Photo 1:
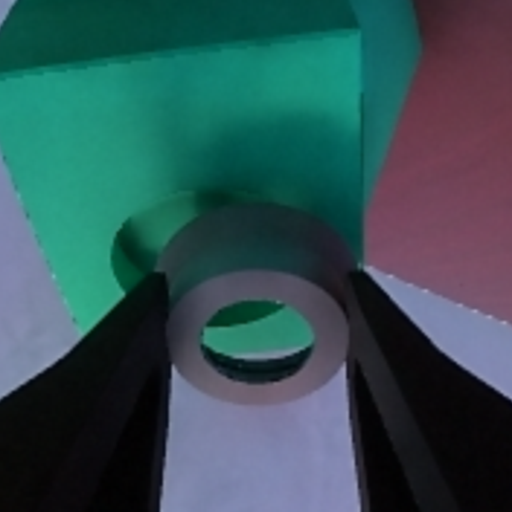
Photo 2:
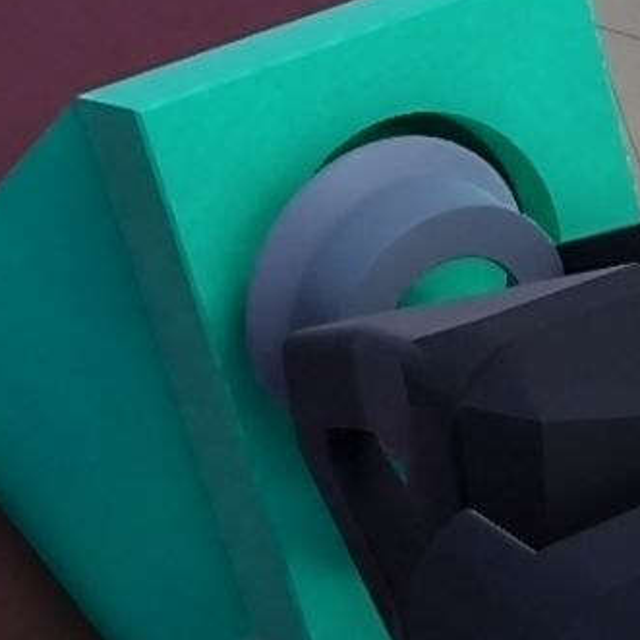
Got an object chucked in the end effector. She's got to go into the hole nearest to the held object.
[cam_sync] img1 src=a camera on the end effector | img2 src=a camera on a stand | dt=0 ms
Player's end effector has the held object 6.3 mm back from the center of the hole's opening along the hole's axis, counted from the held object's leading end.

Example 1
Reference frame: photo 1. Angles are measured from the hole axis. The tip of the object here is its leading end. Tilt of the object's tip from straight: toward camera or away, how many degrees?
Away, 12.5°
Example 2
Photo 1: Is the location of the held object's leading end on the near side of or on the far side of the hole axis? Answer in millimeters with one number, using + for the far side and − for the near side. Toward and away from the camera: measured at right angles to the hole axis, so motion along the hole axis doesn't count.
0.6
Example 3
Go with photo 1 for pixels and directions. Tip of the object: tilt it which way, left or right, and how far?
3.2° to the left
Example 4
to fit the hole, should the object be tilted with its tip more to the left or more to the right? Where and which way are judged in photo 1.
left
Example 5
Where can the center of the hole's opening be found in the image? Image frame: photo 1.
[213, 265]
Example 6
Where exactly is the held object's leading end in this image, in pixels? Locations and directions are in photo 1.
[257, 290]
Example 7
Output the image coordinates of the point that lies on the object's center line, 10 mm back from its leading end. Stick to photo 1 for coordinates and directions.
[257, 324]
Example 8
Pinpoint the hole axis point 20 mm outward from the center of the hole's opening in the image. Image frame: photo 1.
[215, 350]
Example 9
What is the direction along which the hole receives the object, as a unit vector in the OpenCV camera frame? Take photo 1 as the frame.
[-0.09, -0.57, 0.82]
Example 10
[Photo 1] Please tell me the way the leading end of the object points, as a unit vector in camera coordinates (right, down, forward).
[-0.03, -0.38, 0.92]
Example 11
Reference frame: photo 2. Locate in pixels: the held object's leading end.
[388, 289]
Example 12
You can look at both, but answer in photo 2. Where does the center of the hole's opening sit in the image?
[425, 269]
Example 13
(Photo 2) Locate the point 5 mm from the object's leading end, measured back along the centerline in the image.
[410, 304]
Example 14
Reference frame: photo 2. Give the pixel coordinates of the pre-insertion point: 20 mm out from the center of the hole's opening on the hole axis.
[502, 294]
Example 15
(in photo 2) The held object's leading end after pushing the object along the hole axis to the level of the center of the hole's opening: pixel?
[367, 281]
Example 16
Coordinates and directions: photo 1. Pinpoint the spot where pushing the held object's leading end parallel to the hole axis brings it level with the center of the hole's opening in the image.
[255, 265]
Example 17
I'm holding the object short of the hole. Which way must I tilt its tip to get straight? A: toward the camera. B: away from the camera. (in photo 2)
B
